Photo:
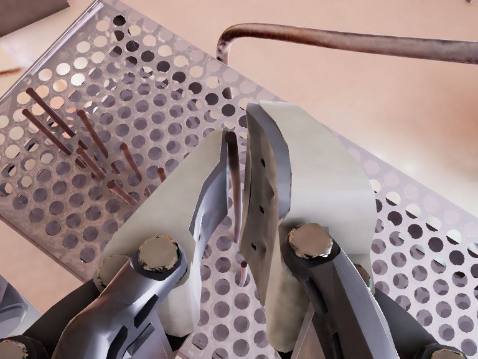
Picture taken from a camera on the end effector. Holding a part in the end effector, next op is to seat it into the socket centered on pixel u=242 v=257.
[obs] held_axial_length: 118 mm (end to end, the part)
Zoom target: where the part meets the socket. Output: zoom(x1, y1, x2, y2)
zoom(190, 180, 290, 280)
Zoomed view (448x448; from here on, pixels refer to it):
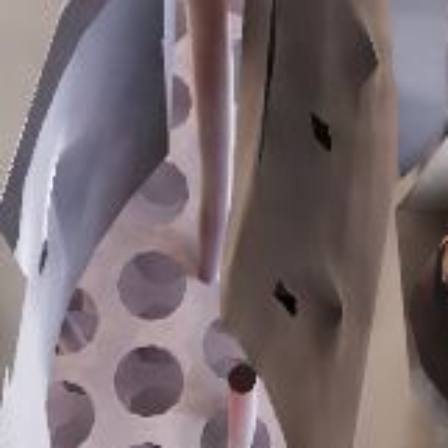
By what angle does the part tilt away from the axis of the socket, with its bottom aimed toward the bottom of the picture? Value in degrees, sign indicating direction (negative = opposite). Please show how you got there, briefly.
Bottom at [208, 272]
50 mm back along its center line: [201, 145]
If it were straight, that would be at [209, 177]
The difference has a component of 32.0 px toward the top of the picture
At about 10.84 px/mm, that's 32.0 / 10.84 = 3.0 mm
Its rear end leans asin(3.0 / 50) = 3° that way, so its bottom points toward the bottom of the picture
Final answer: 3
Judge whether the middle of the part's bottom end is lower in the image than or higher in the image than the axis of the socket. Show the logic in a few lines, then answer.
Bottom at [208, 272], socket at [237, 346]
Gap along the axis ≈ 0.8 mm
Pushed straight in, it lands at [208, 273]
Its miss has a component of 72.4 px toward the top of the picture
Scale that way ≈ 8.76 px/mm
Offset = 72.4 / 8.76 = 8.3 mm
Final answer: Higher
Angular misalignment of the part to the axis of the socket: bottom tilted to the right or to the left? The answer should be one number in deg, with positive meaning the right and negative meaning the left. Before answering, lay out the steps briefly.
Bottom at [208, 272]
50 mm back along its center line: [201, 145]
If it were straight, that would be at [209, 177]
The difference has a component of 7.7 px to the left
At about 11.02 px/mm, that's 7.7 / 11.02 = 0.7 mm
Its rear end leans asin(0.7 / 50) = 1° that way, so its bottom points to the right
Final answer: 1
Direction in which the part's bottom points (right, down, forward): [0.01, 0.36, 0.93]
